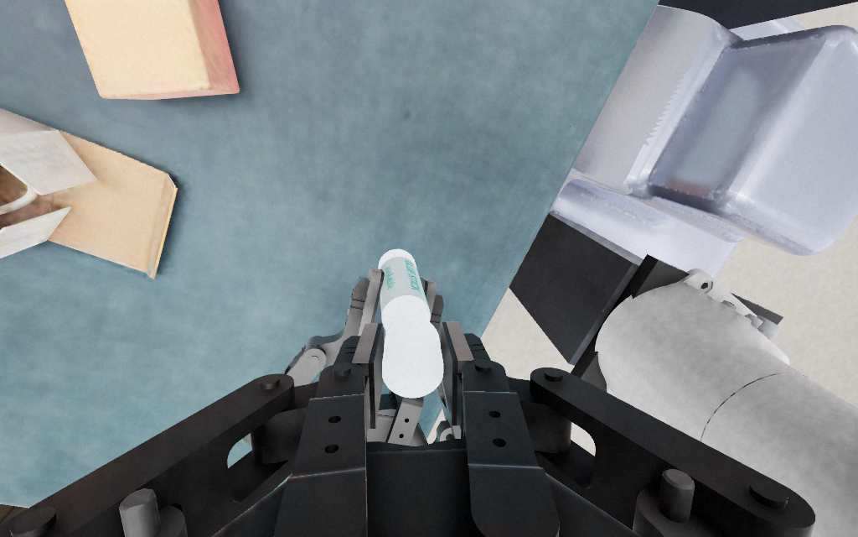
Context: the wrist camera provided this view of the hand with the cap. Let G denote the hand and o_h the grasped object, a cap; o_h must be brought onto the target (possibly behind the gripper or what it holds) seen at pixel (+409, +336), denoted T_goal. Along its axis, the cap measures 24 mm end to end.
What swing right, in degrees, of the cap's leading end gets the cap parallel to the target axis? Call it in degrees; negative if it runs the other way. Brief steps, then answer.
Leading end at (412, 342)
20 mm back along its center line: (412, 366)
If it were straight, that would be at (417, 370)
The difference has a component of 3.9 px left
At about 2.63 px/mm, that's 3.9 / 2.63 = 1.5 mm
Its tail end leans asin(1.5 / 20) = 4° that way, so its leading end points right
=> -4
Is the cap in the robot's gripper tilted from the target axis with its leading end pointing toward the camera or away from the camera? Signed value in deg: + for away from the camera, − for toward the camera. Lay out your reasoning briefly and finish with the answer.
If it were straight, the cap would be seen about 33° from end-on
It's seen about 27° from end-on
Its tail end leans 33 - 27 = 6° toward the camera, so its leading end points away from the camera
=> 6
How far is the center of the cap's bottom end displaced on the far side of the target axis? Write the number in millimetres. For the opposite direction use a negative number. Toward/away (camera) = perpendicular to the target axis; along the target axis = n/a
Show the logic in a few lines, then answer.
Leading end at (412, 342), target at (409, 336)
Gap along the axis ≈ 1.9 mm
Pushed straight on, it lands at (411, 339)
Its miss has a component of 3.8 px away from the camera
Scale that way ≈ 1.98 px/mm
Offset = 3.8 / 1.98 = 1.9 mm
=> 1.9
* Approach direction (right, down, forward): [-0.14, -0.37, 0.92]
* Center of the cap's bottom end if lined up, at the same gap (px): (410, 338)
